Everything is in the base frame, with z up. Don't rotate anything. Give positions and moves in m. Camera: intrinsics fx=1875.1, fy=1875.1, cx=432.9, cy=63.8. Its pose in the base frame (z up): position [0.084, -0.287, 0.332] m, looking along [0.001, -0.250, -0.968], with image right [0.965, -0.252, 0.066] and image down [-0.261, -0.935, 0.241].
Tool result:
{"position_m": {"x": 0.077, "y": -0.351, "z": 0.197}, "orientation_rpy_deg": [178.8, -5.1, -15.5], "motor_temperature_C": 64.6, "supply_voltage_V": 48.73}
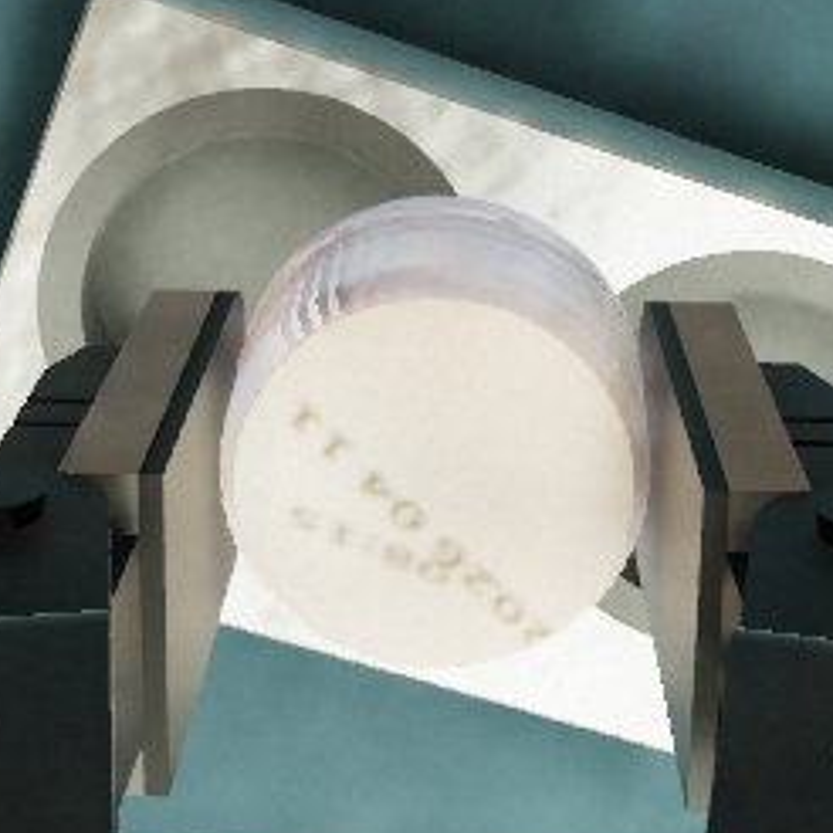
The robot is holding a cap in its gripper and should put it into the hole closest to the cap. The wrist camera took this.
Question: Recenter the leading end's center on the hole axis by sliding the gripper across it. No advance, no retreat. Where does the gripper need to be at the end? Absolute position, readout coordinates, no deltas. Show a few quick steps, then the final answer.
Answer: Now at {"x": 0.077, "y": -0.351, "z": 0.197}
Move by {"x": -0.015, "y": 0.003, "z": 0.000}
x: 0.077 - 0.015 = 0.062
y: -0.351 + 0.003 = -0.348
z: 0.197 + 0.000 = 0.197
So: {"x": 0.062, "y": -0.348, "z": 0.197}
